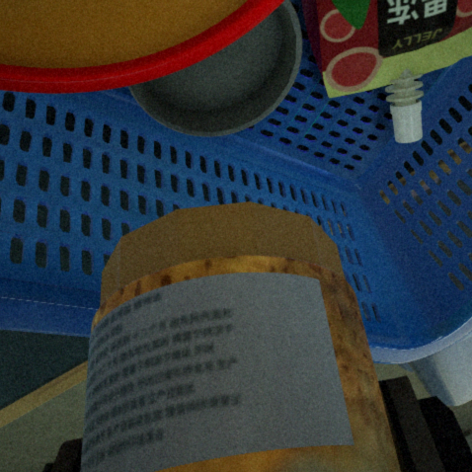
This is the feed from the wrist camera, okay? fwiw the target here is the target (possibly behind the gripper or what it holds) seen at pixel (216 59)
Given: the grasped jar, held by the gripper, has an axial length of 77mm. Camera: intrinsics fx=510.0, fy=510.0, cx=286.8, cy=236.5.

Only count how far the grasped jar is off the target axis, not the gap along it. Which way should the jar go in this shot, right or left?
It should go right.
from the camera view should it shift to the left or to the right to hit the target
to the right
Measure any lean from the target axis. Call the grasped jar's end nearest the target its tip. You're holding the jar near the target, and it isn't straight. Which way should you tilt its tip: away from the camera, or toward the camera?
away
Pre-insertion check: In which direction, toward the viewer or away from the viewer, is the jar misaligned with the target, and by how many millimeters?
Away from the viewer, 10.3 mm
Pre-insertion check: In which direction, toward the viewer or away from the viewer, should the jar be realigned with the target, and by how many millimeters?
Toward the viewer, 10.3 mm
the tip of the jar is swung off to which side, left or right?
right
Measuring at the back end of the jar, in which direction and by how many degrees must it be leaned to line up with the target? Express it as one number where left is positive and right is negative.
-11°
